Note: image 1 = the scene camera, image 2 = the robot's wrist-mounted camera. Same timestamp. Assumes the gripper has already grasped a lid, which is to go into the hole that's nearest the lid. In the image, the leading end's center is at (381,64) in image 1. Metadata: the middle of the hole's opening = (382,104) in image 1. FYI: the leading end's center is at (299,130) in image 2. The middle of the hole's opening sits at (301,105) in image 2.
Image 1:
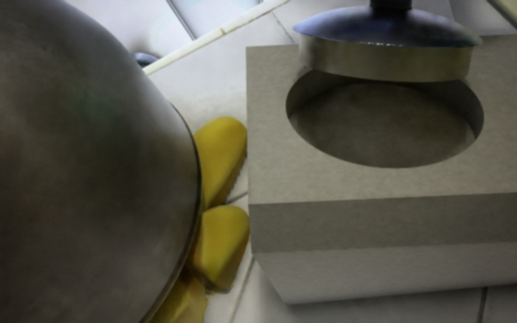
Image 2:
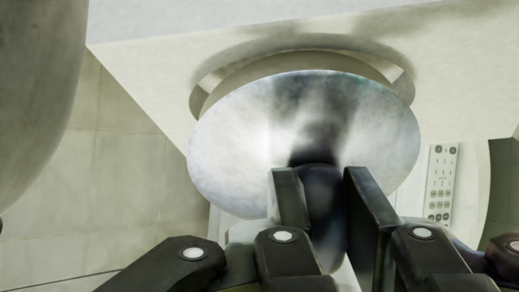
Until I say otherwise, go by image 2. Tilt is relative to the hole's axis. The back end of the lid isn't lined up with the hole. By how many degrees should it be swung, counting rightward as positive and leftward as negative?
-3.2°
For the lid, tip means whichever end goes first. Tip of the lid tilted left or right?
Left
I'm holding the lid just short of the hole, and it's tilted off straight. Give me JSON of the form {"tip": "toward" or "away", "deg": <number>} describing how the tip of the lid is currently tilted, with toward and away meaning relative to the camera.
{"tip": "away", "deg": 20.9}
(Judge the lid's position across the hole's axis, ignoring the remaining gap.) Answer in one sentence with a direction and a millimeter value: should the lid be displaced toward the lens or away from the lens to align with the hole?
It should be displaced 9.4 mm away from the lens.
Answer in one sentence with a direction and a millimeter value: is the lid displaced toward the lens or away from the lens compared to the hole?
It is displaced 9.4 mm toward the lens.
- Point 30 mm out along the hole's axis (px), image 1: (390,38)
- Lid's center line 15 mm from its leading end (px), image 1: (385,26)
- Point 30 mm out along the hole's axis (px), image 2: (305,186)
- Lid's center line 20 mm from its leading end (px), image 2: (305,176)
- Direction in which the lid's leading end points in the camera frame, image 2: [-0.05, -0.74, 0.67]
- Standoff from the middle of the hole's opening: 13.3 mm
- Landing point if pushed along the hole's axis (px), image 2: (297,93)
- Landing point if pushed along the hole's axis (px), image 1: (378,92)
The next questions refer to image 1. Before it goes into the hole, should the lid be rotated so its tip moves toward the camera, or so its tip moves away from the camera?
It should be rotated so its tip moves away from the camera.
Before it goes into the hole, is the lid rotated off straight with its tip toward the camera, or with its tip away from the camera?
It's rotated with its tip toward the camera.
